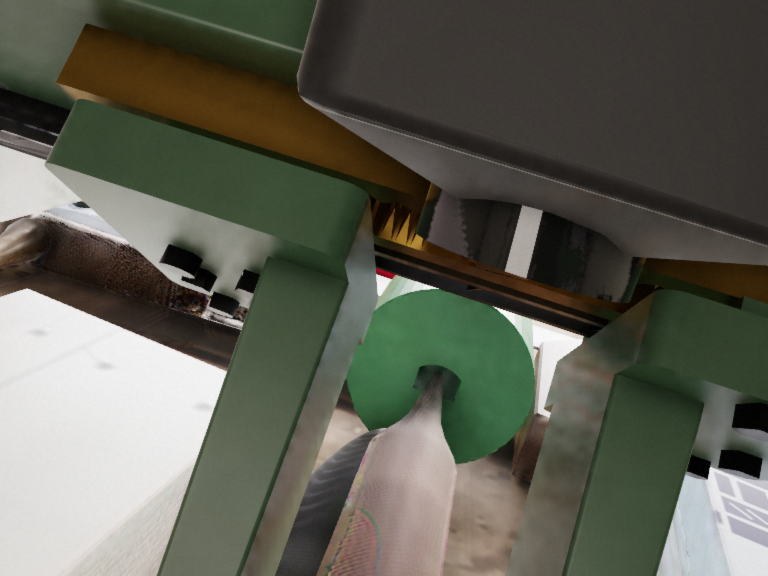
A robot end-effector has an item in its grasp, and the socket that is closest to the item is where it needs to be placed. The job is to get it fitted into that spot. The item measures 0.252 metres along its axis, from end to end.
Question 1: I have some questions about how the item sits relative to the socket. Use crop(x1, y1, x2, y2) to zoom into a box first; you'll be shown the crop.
crop(370, 330, 470, 430)
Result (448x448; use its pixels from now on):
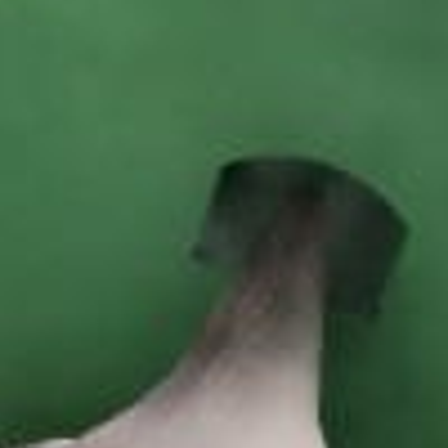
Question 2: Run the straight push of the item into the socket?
Yes. It's lined up and straight, so push it straight in.
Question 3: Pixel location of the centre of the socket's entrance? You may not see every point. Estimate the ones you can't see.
(305, 227)
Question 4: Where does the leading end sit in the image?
(306, 210)
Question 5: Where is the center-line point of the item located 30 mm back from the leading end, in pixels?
(248, 399)
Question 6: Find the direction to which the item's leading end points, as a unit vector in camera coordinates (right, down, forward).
[0.19, -0.27, 0.95]
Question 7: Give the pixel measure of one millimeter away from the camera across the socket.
13.2
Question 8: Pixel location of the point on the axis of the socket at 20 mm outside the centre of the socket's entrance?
(270, 349)
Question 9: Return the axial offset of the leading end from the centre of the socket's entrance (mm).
1 mm
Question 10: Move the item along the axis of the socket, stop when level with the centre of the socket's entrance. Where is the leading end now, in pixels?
(307, 205)
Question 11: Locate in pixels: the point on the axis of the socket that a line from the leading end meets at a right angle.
(303, 232)
